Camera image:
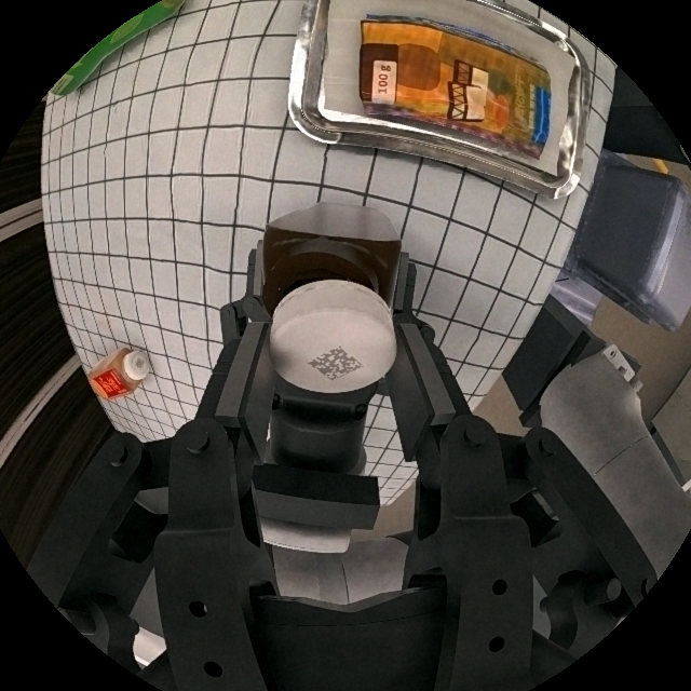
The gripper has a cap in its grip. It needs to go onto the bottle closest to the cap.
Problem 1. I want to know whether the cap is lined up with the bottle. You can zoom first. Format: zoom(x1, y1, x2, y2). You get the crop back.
zoom(250, 220, 460, 430)
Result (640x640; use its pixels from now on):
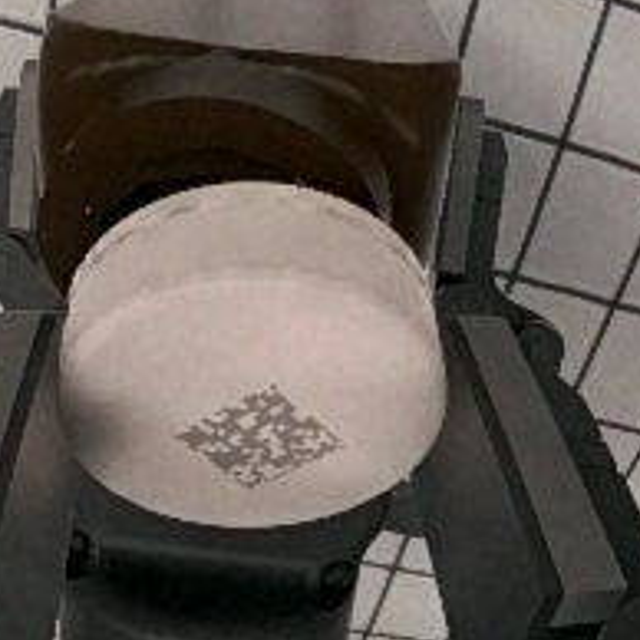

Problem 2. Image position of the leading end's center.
[250, 332]

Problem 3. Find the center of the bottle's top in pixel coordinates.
[204, 298]

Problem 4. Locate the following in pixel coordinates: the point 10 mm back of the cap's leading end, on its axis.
[251, 405]

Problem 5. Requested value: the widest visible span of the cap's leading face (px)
366

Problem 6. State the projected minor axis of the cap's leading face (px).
262

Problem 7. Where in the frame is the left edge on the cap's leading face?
[66, 309]

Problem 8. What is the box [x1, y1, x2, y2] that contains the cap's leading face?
[68, 180, 432, 443]

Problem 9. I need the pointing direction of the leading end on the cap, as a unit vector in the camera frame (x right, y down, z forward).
[-0.05, -0.75, 0.66]

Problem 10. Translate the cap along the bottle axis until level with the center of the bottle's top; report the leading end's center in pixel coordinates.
[256, 299]

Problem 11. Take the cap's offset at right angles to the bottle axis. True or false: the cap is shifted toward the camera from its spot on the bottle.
True

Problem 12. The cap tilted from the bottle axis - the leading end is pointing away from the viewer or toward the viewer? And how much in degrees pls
12° toward

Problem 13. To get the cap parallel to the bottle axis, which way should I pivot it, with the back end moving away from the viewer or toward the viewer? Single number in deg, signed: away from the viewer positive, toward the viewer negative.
-12

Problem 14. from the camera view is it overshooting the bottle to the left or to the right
to the right

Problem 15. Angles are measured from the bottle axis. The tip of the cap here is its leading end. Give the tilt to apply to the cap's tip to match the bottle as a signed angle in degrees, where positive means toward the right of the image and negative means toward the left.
+9°
